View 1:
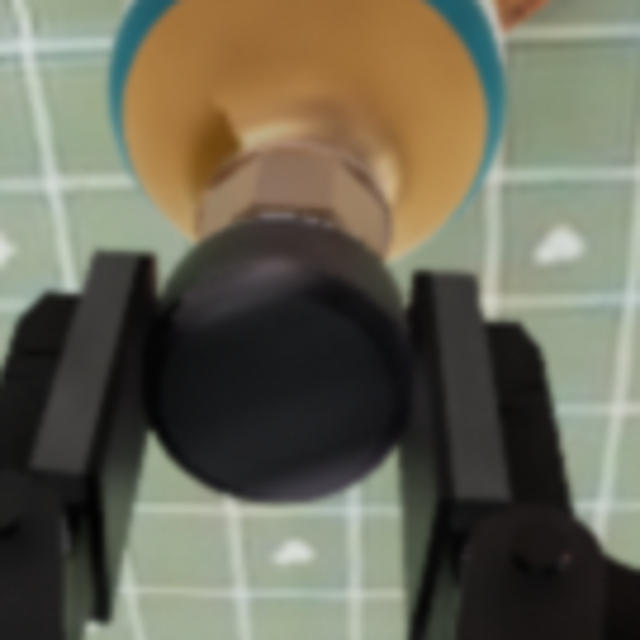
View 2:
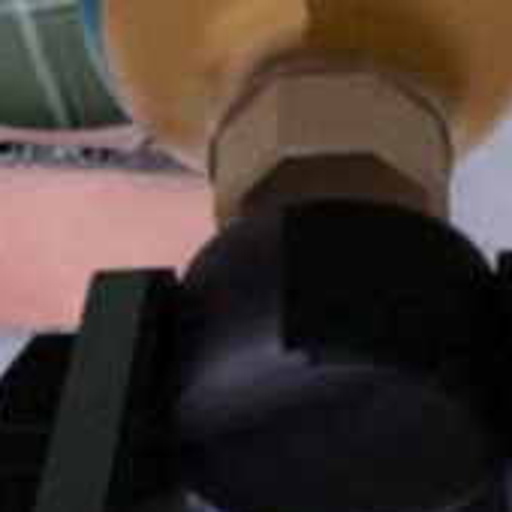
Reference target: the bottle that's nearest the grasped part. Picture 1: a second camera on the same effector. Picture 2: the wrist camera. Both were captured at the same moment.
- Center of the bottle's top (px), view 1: (288, 284)
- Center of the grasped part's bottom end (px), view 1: (282, 324)
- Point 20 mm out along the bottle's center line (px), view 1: (278, 389)
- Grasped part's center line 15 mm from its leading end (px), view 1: (276, 388)
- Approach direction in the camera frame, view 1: [0.11, -0.50, 0.86]
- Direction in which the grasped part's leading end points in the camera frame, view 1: [0.09, -0.34, 0.94]
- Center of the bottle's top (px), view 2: (332, 236)
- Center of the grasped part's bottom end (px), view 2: (337, 290)
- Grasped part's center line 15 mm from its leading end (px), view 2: (341, 432)
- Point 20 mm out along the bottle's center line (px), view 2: (338, 389)
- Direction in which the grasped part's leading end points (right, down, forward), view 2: [-0.04, -0.66, 0.75]
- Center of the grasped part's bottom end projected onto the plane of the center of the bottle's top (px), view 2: (335, 234)
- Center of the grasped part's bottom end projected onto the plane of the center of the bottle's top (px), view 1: (286, 285)

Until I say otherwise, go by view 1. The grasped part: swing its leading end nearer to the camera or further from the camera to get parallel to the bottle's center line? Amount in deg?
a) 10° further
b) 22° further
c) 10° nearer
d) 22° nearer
c

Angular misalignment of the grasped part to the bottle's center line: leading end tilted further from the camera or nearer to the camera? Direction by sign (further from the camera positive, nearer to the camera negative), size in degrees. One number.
10

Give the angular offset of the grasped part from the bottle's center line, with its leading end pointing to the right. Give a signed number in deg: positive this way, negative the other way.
0

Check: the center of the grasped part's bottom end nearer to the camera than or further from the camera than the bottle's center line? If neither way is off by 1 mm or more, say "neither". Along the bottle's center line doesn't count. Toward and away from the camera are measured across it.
neither

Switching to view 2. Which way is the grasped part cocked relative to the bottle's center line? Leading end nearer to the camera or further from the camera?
Nearer

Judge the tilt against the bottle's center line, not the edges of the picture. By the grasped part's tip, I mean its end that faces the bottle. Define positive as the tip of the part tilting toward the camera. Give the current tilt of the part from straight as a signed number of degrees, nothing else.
10
